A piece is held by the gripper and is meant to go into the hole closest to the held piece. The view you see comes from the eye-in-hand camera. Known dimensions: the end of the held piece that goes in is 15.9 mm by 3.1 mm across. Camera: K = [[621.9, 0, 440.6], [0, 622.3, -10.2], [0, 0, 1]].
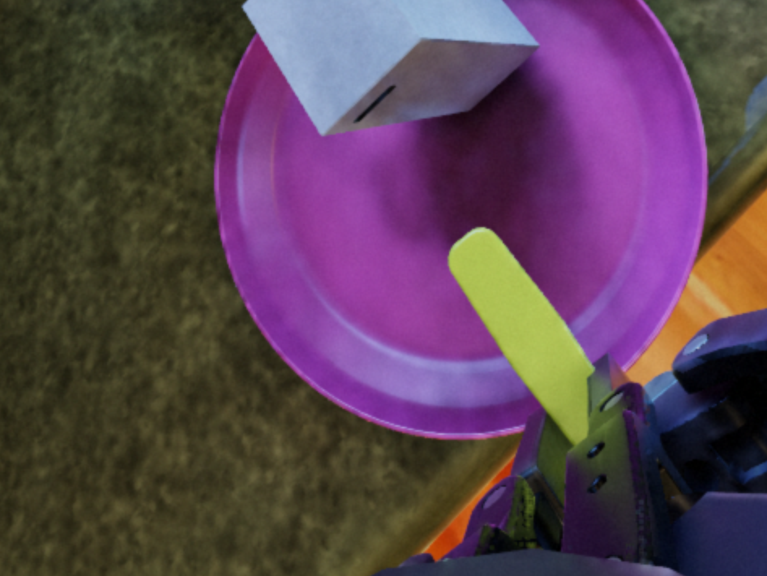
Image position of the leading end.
[462, 237]

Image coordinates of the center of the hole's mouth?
[374, 104]

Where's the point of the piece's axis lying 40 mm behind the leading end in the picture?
[567, 387]

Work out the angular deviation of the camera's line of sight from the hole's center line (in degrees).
73°

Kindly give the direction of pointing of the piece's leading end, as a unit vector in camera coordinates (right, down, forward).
[-0.59, -0.74, 0.31]

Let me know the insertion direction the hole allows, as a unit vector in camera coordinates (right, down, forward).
[-0.57, -0.73, 0.38]

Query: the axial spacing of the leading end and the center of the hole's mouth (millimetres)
42.3 mm

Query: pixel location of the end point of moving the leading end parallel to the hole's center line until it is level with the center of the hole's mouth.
[372, 102]

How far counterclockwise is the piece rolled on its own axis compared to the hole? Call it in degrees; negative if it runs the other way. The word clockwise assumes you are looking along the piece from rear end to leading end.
-21

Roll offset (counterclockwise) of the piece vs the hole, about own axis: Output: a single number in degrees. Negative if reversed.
-21

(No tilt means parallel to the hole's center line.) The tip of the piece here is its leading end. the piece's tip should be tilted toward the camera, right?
no

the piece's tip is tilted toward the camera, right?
yes

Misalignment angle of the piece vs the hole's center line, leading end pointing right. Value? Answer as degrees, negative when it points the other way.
-1

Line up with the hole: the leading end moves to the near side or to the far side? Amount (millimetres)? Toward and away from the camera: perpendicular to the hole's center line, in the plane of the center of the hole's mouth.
Far side, 2.1 mm

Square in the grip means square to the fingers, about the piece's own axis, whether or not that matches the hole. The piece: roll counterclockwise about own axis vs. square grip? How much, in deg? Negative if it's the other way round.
-4

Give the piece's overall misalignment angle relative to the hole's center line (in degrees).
4°
